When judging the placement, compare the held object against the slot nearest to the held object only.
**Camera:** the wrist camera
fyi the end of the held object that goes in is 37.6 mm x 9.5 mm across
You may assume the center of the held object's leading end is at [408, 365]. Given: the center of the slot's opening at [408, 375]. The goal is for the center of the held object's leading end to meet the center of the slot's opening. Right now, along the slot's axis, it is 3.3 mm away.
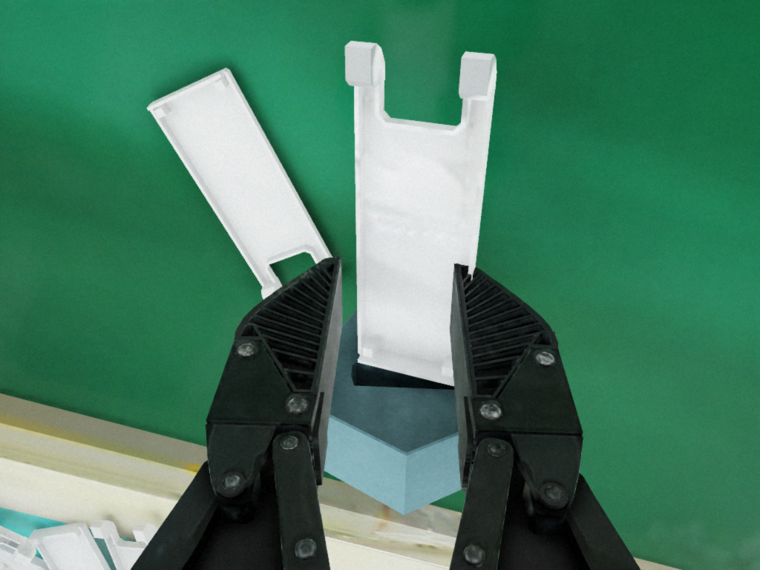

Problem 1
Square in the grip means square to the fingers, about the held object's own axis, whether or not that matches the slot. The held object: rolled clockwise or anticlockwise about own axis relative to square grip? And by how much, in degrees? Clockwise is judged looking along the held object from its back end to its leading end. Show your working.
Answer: Across its leading end, its midline runs from [358, 353] to [461, 378]
Square in the fingers, that would run from [355, 364] to [462, 367]
So it's rolled about 18° clockwise
Answer: Clockwise, 18°
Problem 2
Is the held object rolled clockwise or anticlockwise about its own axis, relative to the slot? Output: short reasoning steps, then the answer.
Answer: Across its leading end, its midline runs from [358, 353] to [461, 378]
Matched to the slot, that would run from [355, 363] to [462, 367]
So it's rolled about 17° clockwise
Answer: Clockwise
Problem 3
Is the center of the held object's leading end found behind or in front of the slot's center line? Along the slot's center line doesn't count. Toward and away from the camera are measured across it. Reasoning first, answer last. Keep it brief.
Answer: Leading end at [408, 365], slot at [408, 375]
Gap along the axis ≈ 3.3 mm
Pushed straight in, it lands at [408, 372]
Its miss has a component of 3.2 px away from the viewer
Scale that way ≈ 1.93 px/mm
Offset = 3.2 / 1.93 = 1.7 mm
Answer: Behind
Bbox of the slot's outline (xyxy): [350, 362, 465, 390]
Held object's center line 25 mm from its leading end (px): [411, 307]
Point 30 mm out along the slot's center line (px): [411, 306]
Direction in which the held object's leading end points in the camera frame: [-0.01, 0.83, 0.55]
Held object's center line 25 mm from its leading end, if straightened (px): [411, 307]
